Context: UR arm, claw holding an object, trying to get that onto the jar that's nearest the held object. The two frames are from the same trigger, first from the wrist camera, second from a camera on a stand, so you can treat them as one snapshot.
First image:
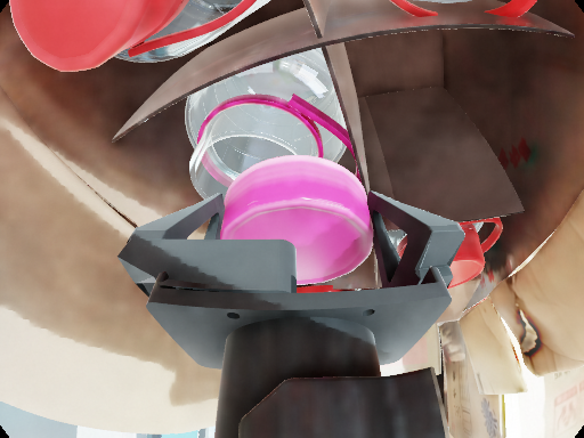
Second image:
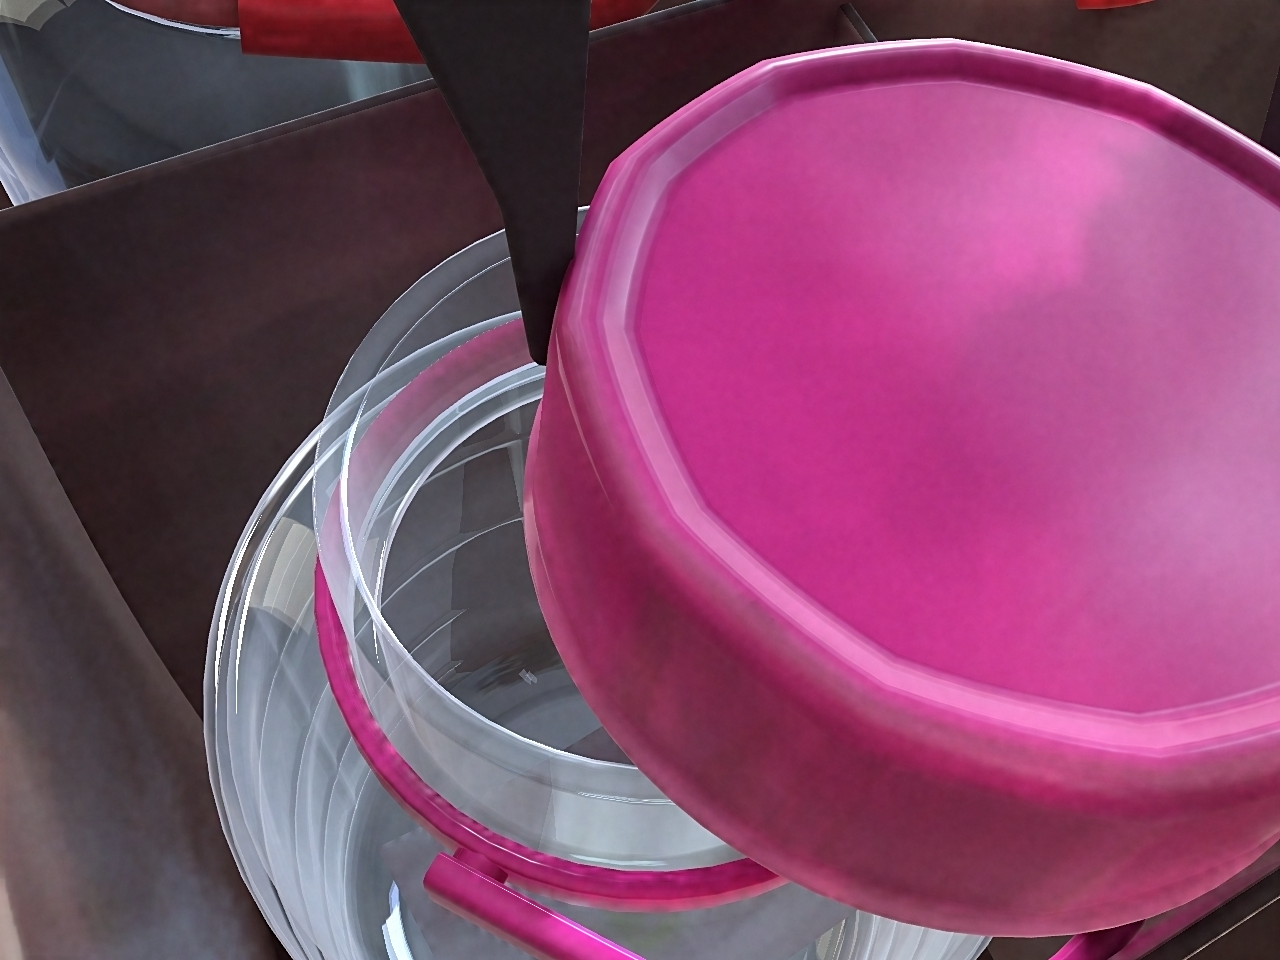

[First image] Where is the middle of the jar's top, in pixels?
(251, 185)
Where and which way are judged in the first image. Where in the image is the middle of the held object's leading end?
(296, 213)
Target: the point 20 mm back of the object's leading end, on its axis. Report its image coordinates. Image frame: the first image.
(296, 234)
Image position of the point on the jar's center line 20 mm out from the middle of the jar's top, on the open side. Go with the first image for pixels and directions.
(246, 206)
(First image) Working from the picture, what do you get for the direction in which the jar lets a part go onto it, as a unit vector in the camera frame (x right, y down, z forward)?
[0.07, -0.82, 0.57]
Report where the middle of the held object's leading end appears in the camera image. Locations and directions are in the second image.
(938, 517)
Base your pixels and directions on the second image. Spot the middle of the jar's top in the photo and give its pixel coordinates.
(659, 462)
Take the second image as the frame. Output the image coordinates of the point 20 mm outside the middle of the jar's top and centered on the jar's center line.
(668, 385)
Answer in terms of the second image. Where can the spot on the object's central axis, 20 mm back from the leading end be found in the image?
(988, 427)
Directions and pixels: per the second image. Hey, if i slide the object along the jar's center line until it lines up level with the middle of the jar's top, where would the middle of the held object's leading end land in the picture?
(919, 555)
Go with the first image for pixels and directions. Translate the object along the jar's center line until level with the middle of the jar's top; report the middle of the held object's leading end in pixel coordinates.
(296, 201)
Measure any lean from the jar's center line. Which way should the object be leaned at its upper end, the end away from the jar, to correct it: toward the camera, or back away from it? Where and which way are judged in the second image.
Toward the camera
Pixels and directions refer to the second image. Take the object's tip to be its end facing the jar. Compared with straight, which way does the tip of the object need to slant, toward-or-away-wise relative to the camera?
Away from the camera
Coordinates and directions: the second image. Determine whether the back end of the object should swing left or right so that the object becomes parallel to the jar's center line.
Left
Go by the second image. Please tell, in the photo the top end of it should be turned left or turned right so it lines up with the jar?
left
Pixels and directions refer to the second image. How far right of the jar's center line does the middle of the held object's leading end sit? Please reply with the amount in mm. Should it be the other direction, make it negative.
+38.8
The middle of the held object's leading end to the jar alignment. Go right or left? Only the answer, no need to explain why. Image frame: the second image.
Left
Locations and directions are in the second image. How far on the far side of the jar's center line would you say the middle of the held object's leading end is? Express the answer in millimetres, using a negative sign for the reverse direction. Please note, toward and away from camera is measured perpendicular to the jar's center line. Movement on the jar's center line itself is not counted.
-2.4
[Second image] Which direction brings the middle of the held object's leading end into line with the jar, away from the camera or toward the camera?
Away
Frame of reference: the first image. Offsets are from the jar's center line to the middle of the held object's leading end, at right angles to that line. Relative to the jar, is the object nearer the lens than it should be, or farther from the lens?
Farther
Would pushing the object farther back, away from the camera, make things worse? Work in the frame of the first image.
Yes
